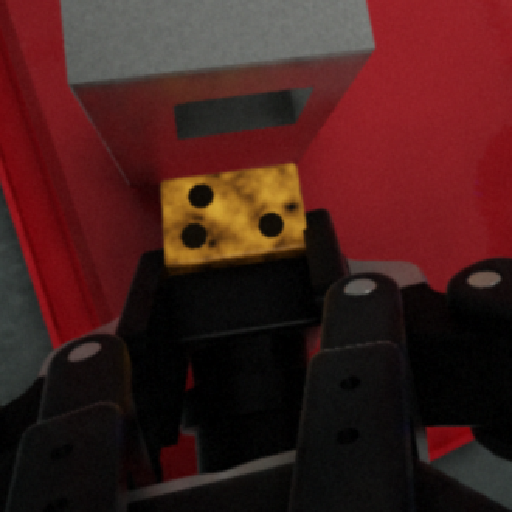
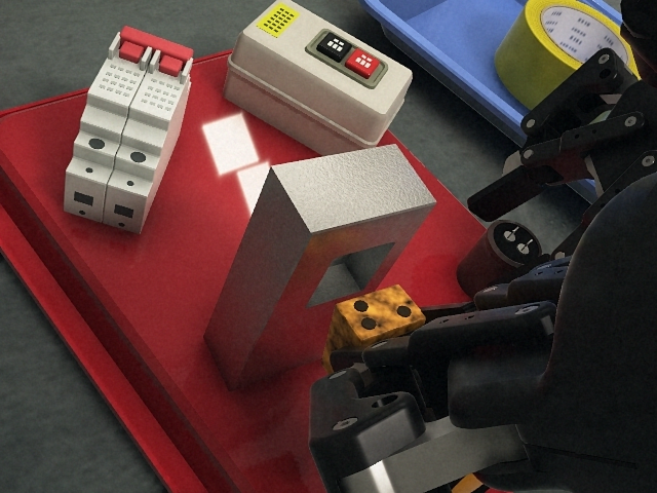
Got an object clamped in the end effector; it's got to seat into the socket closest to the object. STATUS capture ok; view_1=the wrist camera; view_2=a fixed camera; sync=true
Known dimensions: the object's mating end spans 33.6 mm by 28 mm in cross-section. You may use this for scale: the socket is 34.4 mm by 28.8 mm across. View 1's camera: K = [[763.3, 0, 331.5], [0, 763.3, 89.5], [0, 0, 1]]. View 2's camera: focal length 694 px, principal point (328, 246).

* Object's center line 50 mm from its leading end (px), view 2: (439, 429)
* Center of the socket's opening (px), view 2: (349, 275)
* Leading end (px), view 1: (232, 198)
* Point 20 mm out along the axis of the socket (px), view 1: (254, 204)
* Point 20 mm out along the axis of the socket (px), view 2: (376, 319)

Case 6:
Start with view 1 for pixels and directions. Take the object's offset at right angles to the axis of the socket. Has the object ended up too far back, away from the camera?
Yes

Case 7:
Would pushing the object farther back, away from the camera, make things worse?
Yes

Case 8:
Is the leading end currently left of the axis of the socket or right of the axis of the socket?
Left

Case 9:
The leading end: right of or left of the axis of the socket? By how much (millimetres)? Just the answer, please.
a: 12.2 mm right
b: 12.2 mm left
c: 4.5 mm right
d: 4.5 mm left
d
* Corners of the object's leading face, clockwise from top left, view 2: (334, 303), (398, 282), (379, 341), (319, 363)
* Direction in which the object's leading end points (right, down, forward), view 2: [-0.50, -0.63, 0.59]
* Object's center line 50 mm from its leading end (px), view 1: (260, 442)
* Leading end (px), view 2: (358, 323)

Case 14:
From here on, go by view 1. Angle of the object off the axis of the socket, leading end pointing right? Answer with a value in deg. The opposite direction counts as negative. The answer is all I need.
1

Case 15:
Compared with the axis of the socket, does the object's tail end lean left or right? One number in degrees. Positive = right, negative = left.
-1

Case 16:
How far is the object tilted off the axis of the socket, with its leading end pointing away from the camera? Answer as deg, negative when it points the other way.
14
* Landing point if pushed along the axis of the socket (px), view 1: (221, 123)
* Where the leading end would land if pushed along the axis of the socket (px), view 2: (336, 285)
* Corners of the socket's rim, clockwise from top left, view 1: (172, 104), (315, 85), (295, 123), (177, 139)
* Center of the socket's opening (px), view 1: (241, 115)

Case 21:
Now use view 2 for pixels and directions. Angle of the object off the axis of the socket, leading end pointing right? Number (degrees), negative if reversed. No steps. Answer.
-6
